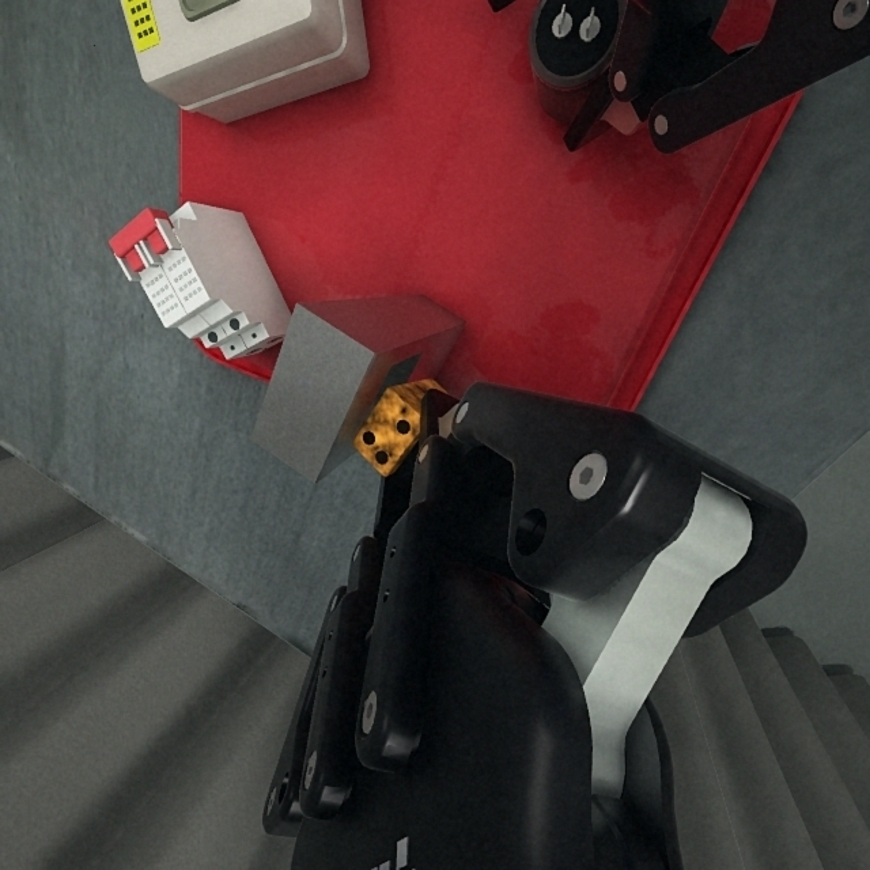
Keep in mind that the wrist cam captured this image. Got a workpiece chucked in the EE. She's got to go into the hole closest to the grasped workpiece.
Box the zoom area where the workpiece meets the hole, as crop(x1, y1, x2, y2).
crop(280, 280, 500, 500)
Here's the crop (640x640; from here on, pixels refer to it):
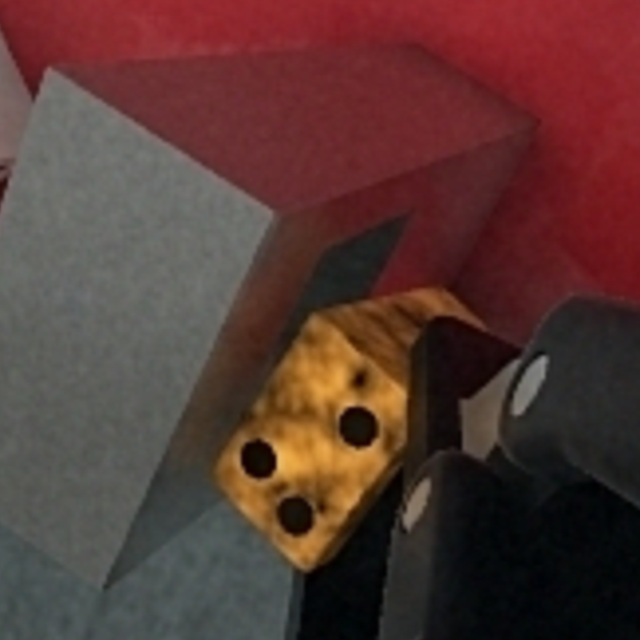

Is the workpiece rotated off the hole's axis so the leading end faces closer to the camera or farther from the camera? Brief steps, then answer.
If it were straight, the workpiece would be seen about 78° from end-on
It's seen about 72° from end-on
Its rear end leans 78 - 72 = 6° closer to the camera, so its leading end points farther from the camera
Answer: Farther

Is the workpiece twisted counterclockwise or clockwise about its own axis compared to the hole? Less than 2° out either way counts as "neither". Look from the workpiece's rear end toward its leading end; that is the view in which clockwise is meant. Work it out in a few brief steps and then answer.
Across its leading end, its midline runs from [277, 449] to [382, 293]
Matched to the hole, that would run from [278, 448] to [381, 293]
So it's rolled about 0°
Answer: neither

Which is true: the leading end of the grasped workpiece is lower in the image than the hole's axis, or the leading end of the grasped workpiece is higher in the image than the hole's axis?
Lower

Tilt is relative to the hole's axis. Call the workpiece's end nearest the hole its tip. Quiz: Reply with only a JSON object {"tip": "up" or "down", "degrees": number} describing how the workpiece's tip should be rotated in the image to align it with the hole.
{"tip": "down", "degrees": 10}

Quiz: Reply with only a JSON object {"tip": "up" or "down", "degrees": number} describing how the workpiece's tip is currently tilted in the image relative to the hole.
{"tip": "up", "degrees": 10}

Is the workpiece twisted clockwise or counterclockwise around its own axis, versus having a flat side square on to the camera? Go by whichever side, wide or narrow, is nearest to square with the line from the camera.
Counterclockwise

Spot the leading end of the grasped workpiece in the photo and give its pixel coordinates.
[327, 374]

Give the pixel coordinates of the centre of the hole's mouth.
[328, 316]

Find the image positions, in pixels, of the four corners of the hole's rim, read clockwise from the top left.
[321, 250], [415, 208], [333, 365], [231, 436]

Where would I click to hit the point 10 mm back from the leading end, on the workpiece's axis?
[380, 424]

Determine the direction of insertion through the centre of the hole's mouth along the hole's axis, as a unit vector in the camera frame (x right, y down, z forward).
[-0.84, -0.54, 0.08]

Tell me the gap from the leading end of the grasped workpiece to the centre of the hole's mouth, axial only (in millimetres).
5.7 mm

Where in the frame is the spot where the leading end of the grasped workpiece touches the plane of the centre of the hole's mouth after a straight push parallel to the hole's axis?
[292, 351]
